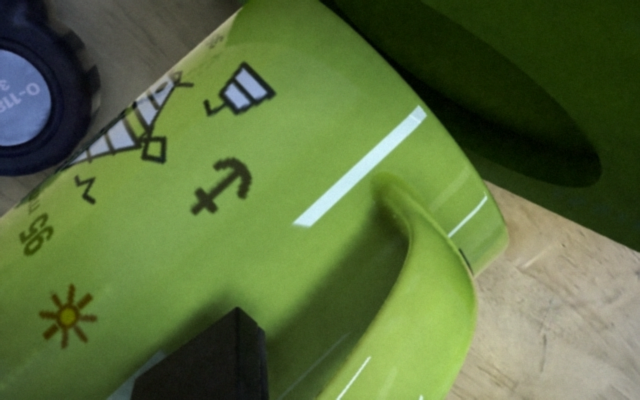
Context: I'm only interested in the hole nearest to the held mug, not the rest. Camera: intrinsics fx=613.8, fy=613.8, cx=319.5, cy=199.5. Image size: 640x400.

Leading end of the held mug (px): (384, 120)

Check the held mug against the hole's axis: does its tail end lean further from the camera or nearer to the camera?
Nearer

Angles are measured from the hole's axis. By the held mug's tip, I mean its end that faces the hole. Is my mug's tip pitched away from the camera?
Yes.
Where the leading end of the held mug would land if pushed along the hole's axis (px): (414, 78)

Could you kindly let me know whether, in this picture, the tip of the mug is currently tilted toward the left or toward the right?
The tip is tilted toward the right.

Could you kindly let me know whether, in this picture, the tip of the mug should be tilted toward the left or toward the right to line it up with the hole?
The tip should be tilted toward the left.
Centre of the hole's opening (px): (430, 84)
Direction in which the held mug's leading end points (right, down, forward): [0.75, -0.67, 0.02]

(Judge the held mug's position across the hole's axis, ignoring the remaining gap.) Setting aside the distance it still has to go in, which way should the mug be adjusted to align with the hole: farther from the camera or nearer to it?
Nearer

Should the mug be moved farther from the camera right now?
No
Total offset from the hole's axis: 6 mm
